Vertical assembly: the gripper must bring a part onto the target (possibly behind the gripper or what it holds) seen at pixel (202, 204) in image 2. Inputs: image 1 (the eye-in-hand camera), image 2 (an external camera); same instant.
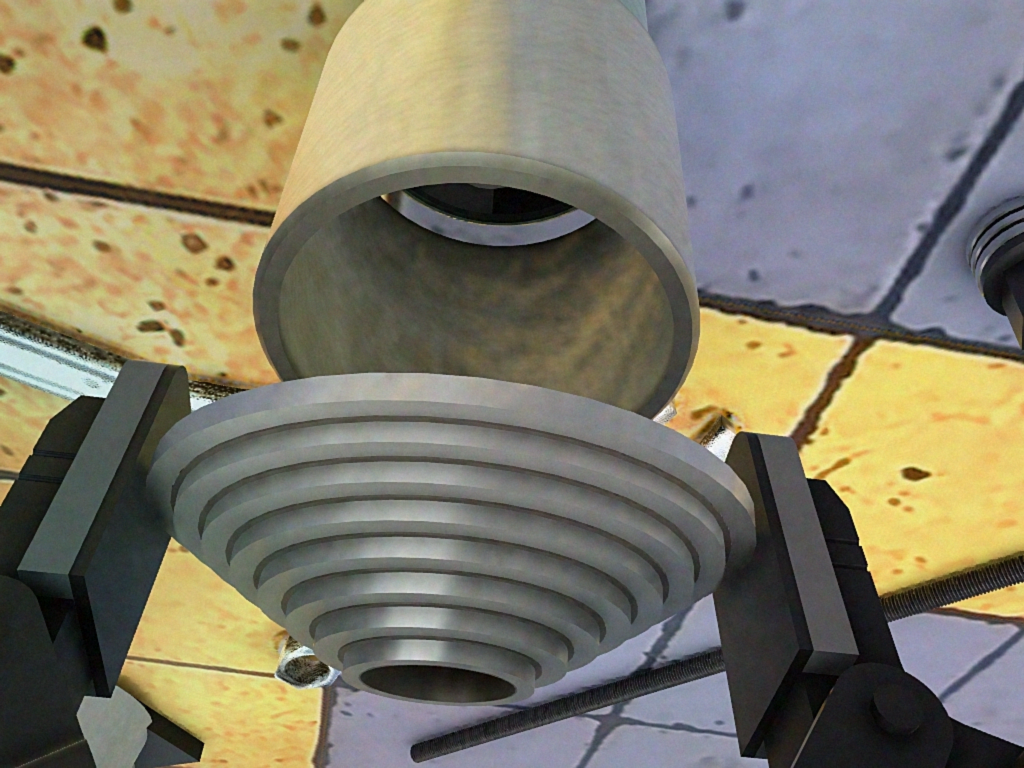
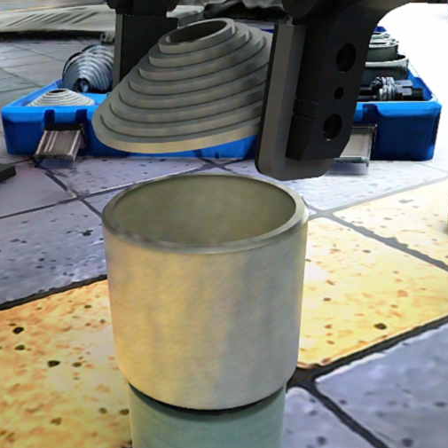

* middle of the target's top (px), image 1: [475, 345]
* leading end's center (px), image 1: [454, 518]
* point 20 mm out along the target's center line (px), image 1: [466, 445]
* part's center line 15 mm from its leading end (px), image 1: [443, 634]
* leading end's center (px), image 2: [208, 98]
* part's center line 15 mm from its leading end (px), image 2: [199, 51]
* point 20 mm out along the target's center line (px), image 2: [201, 147]
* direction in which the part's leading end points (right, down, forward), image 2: [0.27, 0.81, 0.53]
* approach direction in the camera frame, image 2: [0.08, 0.89, 0.45]
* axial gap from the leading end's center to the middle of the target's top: 0.035 m
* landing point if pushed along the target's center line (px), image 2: [209, 201]
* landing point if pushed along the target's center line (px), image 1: [473, 328]
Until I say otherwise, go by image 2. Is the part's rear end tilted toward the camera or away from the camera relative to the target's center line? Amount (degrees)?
toward, 8°
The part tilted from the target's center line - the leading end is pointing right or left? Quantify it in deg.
right, 10°
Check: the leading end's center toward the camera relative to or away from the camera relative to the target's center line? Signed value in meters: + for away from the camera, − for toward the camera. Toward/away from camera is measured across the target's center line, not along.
0.003
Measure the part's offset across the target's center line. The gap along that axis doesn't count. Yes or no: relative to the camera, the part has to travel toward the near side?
Yes
